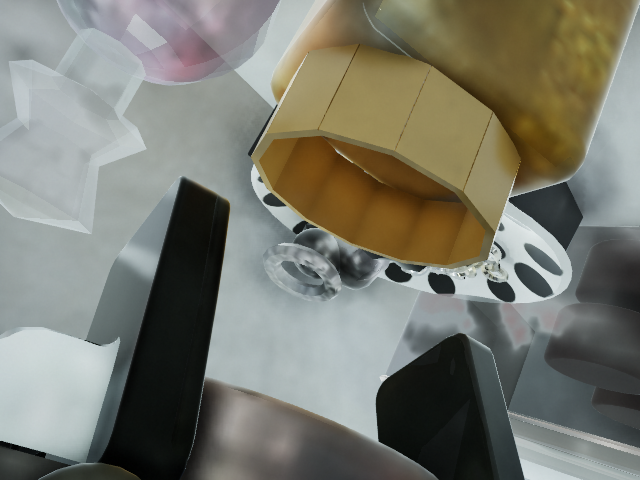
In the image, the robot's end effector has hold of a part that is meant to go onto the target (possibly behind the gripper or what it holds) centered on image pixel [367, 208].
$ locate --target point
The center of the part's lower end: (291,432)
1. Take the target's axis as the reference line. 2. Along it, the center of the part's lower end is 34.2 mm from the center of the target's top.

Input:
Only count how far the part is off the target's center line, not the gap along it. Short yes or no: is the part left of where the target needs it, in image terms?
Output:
No

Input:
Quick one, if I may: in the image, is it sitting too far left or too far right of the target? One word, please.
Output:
right

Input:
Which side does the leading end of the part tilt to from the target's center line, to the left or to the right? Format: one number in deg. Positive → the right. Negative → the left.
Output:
-3.6

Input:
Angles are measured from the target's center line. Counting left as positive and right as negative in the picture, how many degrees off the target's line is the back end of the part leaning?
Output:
-3.6°

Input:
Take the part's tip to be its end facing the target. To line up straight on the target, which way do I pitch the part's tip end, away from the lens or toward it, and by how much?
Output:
Toward the lens, 8.2°

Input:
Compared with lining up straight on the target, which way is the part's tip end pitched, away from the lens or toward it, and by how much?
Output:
Away from the lens, 8.2°
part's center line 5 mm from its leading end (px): (278,470)
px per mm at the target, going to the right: 6.6
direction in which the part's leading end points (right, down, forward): [0.32, -0.84, 0.44]
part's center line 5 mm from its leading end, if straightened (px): (275,469)
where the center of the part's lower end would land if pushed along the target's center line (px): (383,215)
